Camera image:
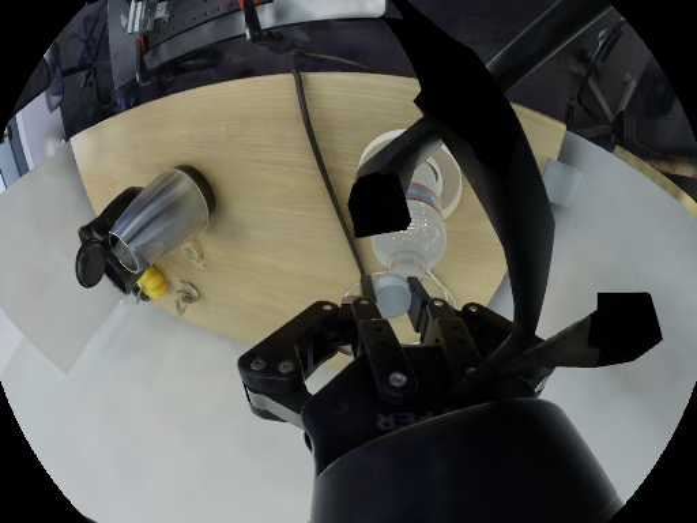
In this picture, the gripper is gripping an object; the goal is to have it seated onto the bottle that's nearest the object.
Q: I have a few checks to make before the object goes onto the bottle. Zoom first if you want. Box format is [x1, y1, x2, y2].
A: [300, 210, 440, 350]
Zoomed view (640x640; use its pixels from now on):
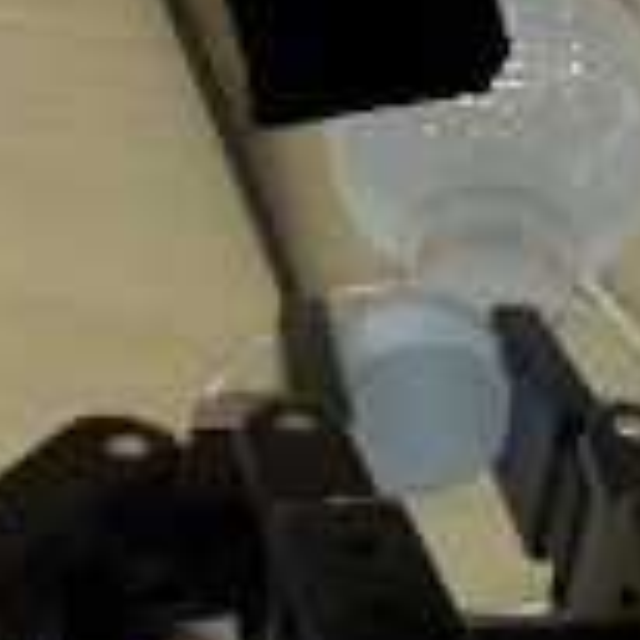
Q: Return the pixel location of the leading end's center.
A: (407, 379)
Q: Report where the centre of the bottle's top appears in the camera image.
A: (486, 312)
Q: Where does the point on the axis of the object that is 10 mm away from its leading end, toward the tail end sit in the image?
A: (417, 417)
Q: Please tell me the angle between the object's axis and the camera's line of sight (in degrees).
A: 32
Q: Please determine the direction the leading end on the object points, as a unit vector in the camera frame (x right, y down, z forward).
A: [-0.01, -0.41, 0.91]
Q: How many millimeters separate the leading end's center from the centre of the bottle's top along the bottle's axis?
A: 13.7 mm
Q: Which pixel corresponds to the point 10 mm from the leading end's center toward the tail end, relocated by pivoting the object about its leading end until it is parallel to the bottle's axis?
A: (399, 431)
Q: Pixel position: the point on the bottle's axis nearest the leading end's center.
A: (481, 377)
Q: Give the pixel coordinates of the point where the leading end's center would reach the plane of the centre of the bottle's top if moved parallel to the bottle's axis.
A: (416, 315)
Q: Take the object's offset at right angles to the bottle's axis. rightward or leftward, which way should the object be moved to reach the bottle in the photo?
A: rightward
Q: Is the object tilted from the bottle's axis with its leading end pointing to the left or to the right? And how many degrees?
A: 14° left
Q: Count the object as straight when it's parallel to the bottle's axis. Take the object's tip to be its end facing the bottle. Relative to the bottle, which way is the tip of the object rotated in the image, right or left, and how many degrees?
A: Left, 14 degrees
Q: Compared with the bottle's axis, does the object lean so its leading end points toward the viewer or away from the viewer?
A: away
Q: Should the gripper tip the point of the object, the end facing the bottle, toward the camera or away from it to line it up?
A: Toward the camera
